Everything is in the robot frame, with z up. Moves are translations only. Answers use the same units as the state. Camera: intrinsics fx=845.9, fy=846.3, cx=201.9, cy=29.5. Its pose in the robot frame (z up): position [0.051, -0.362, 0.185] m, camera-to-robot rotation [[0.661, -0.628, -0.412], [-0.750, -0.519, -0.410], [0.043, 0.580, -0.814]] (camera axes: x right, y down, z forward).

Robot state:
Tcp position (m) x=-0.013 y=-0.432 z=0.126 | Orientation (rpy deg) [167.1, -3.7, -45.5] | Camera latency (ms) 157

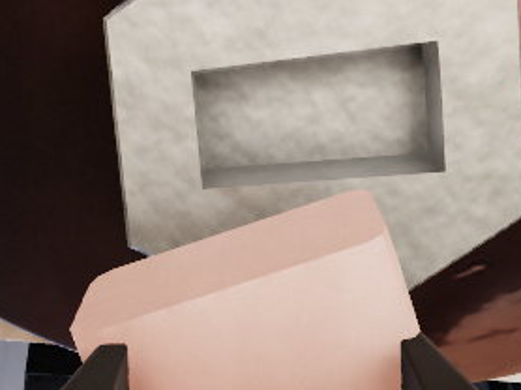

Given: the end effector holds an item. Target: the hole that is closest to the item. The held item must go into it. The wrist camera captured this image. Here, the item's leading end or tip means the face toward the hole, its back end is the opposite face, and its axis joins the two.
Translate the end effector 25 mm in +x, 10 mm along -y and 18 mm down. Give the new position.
x=0.012 y=-0.442 z=0.108
